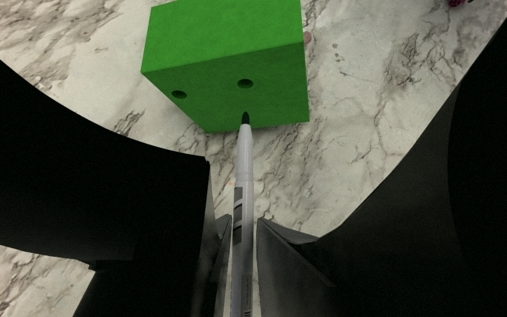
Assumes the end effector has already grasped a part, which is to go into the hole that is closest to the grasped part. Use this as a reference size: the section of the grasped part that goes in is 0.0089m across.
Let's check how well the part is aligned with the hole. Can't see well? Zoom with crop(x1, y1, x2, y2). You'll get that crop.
crop(200, 60, 310, 170)
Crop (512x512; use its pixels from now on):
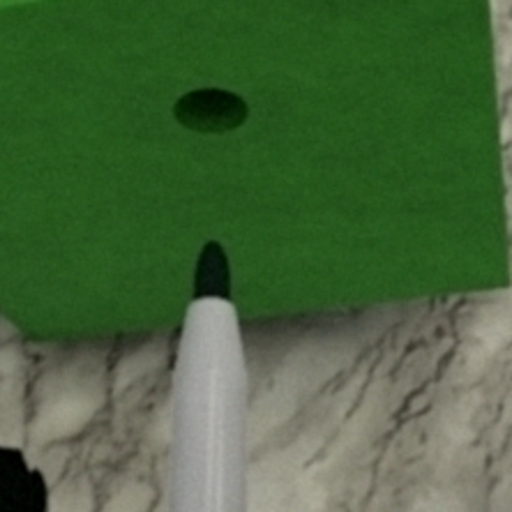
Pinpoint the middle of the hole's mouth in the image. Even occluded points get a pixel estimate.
[211, 111]
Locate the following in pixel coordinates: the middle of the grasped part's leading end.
[213, 239]
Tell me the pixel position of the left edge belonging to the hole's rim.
[173, 111]
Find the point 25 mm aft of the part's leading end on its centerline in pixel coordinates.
[208, 439]
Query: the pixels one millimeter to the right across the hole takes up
7.7
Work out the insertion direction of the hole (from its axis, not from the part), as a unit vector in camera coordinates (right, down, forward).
[0.00, -0.95, 0.31]
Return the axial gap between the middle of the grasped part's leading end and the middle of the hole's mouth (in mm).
20.8 mm
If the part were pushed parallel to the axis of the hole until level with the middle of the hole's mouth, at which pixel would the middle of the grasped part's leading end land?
[214, 92]
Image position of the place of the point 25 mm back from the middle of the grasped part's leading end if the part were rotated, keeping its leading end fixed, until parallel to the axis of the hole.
[211, 436]
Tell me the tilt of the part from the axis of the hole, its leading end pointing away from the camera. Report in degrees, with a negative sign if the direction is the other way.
-2
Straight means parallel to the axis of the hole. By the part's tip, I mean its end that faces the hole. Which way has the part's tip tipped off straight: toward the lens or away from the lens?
Toward the lens, by 2°.
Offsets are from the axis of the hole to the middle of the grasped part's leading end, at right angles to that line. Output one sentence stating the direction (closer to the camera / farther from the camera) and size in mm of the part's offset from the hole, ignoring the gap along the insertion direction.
The part is 4.0 mm closer to the camera.
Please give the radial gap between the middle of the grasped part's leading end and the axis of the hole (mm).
4.0 mm
